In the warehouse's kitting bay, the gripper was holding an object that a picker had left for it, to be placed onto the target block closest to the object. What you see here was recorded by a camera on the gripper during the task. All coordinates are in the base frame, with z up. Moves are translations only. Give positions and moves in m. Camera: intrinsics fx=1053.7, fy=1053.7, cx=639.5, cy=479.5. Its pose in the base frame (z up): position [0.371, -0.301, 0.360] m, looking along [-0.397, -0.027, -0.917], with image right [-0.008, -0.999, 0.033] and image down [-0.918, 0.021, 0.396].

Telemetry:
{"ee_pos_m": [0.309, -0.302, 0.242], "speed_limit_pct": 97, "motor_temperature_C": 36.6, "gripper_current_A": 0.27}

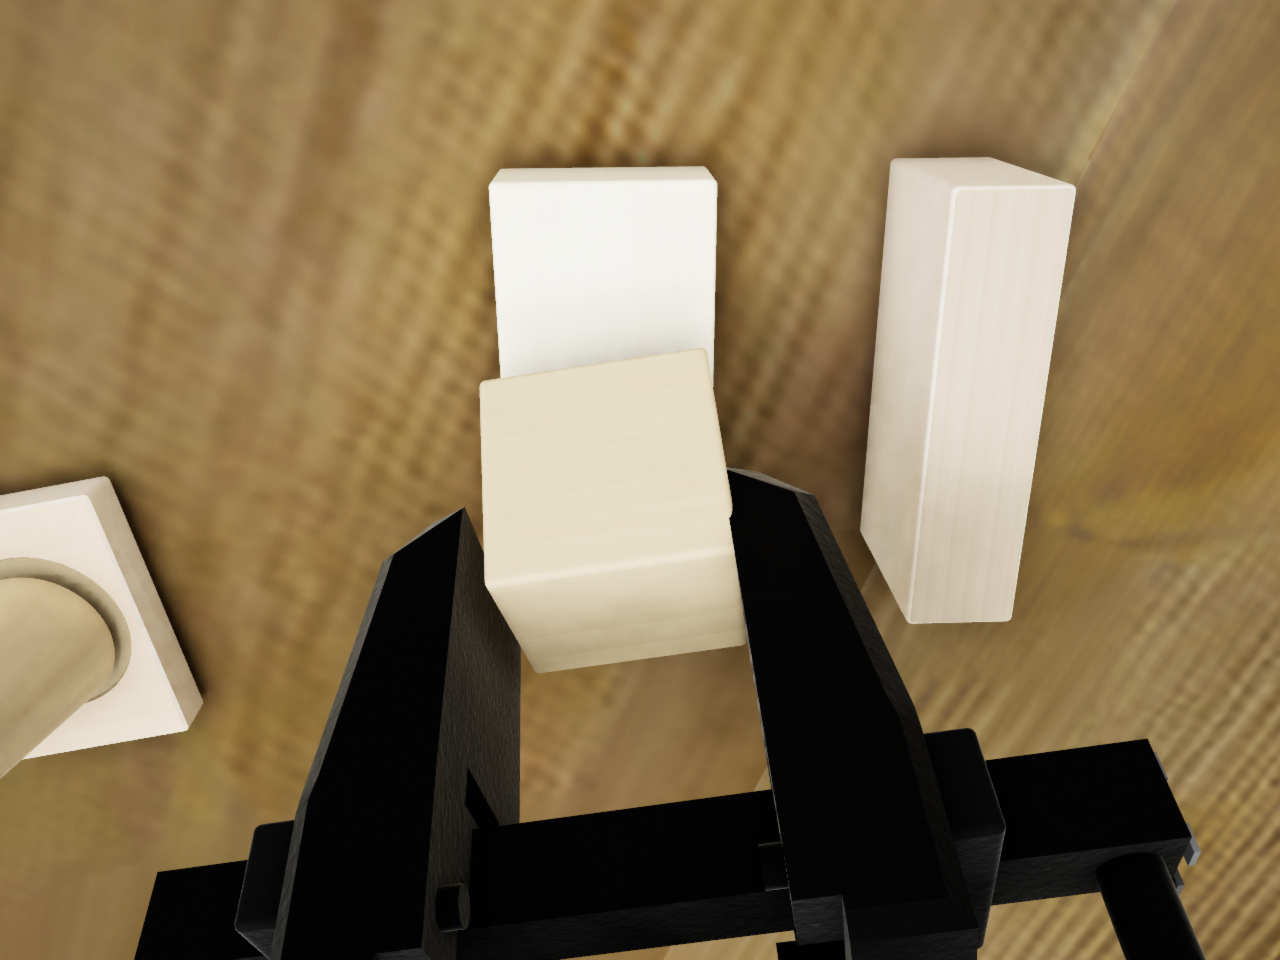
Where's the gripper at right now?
[0.309, -0.302, 0.242]
